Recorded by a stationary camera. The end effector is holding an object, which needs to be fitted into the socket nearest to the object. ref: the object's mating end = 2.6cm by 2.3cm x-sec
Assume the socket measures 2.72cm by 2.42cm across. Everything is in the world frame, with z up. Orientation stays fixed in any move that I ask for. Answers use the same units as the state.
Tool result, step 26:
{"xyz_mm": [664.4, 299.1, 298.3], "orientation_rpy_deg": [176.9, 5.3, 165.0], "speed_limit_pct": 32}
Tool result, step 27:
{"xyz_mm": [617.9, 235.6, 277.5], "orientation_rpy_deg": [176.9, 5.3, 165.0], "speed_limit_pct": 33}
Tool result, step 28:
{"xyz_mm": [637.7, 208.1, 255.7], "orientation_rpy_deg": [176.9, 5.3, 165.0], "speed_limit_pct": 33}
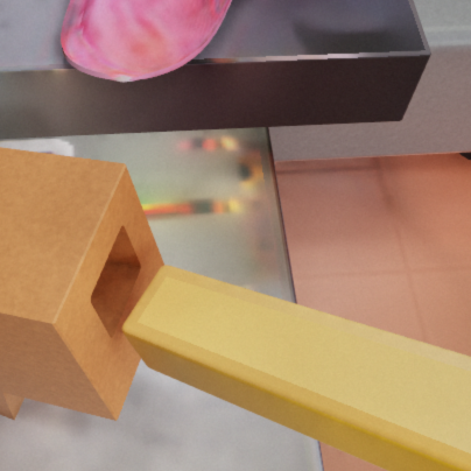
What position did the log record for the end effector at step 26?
[664.4, 299.1, 298.3]
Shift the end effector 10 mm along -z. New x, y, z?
[637.7, 208.1, 245.7]
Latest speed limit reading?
33%
